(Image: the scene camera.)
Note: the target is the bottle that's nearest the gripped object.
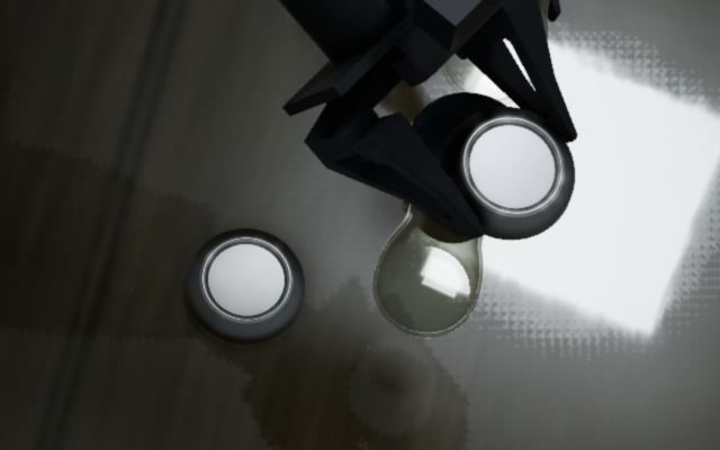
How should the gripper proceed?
Tilt the gripped object's upper end 7° left and 2° away from the camera, pivoting on its leading end. Shift the gripped object 0.0202 m left and 0.0088 m away from the camera. Then push it straight on.
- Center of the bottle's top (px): (469, 149)
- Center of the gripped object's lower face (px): (506, 174)
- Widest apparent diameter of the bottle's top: 128 px
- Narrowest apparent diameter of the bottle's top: 115 px
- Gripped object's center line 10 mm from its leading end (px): (511, 168)
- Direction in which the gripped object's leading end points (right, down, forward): [-0.18, 0.29, 0.94]
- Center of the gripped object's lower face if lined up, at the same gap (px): (470, 144)
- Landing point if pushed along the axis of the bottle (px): (504, 179)
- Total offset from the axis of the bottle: 0.0221 m
